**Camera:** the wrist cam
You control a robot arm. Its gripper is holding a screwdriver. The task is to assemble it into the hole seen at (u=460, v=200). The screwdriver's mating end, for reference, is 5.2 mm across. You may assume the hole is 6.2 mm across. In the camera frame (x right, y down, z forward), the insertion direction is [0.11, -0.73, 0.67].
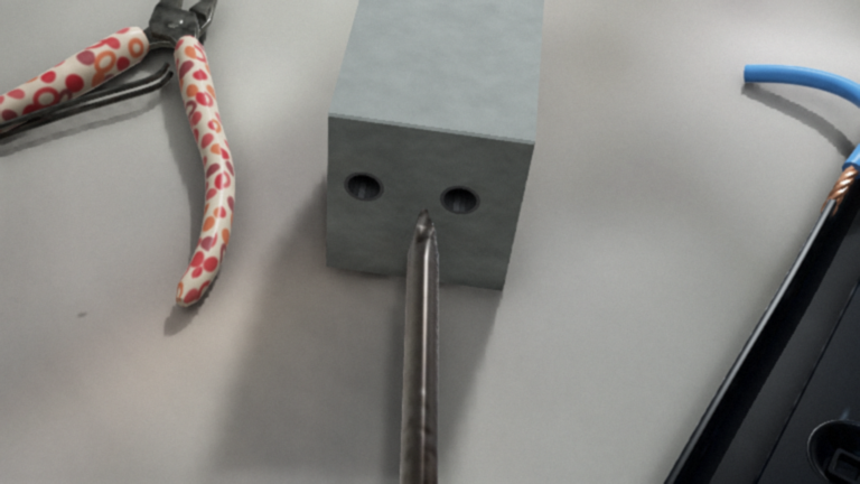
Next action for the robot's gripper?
Swing the screwdriver's tail end 6 degrees left and 4 degrees to the far side, pivoting on its leading end. Move the screwdriver 6.1 mm right and 7.3 mm to the far side. Then push it straight in.
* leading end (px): [424, 211]
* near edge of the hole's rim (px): [462, 188]
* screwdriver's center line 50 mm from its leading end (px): [420, 451]
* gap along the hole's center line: 11.2 mm
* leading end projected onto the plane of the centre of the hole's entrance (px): [431, 167]
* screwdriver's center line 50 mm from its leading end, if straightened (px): [383, 462]
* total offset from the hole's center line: 9.6 mm
